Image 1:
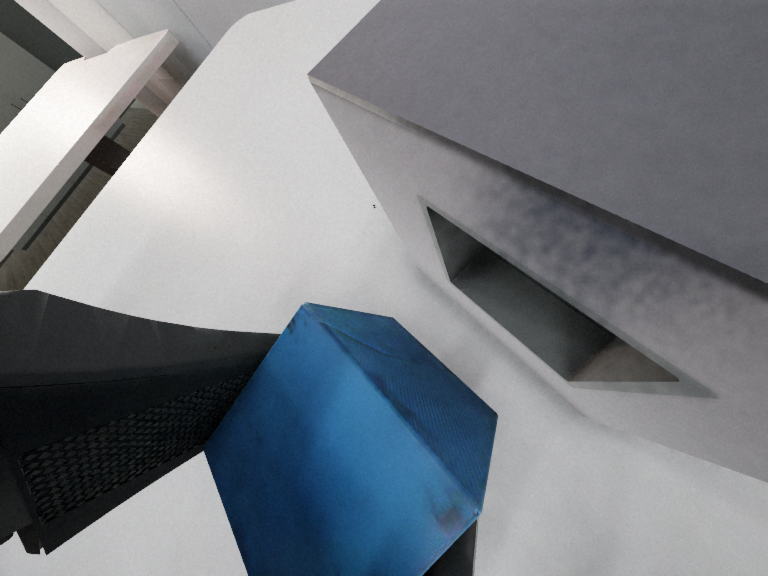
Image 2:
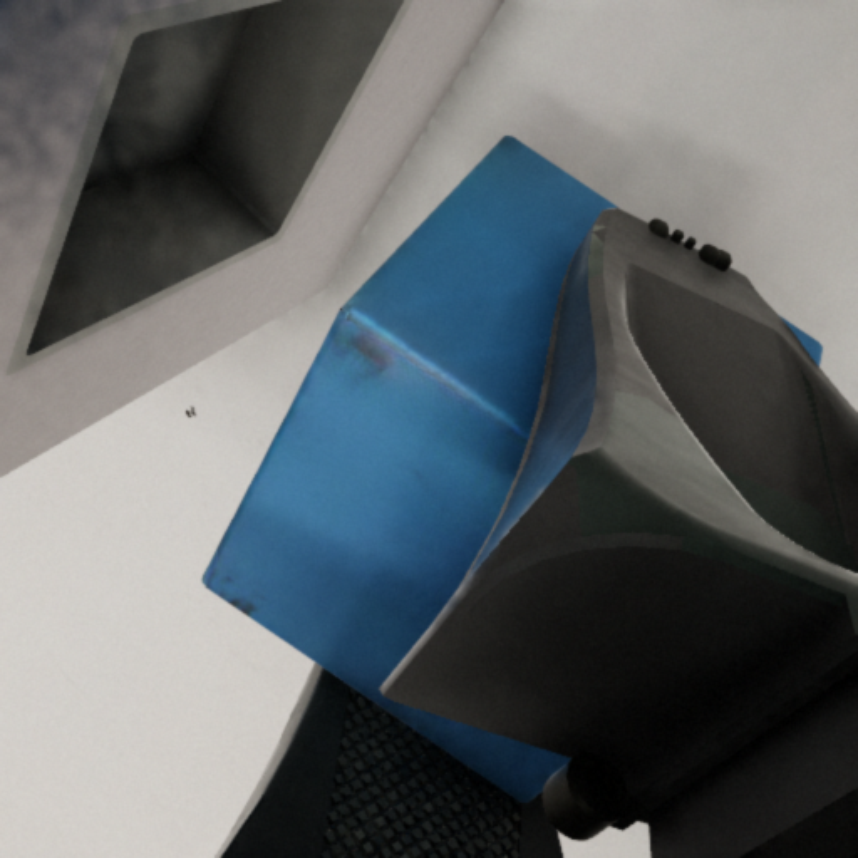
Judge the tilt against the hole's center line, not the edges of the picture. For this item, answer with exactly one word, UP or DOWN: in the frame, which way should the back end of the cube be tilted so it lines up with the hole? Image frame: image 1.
UP

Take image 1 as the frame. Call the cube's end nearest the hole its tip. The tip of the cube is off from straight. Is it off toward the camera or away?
toward

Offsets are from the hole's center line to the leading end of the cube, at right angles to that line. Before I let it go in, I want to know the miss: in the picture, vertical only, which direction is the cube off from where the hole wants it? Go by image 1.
Up

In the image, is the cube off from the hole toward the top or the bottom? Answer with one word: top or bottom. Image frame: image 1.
top

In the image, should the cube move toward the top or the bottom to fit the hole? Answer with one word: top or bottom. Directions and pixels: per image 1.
bottom

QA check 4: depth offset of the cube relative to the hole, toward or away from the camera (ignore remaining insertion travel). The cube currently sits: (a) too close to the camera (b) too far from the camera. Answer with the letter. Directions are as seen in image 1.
a

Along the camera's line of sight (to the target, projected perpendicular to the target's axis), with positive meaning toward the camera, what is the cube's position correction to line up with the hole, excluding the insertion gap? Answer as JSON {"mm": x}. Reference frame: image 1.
{"mm": -2.9}
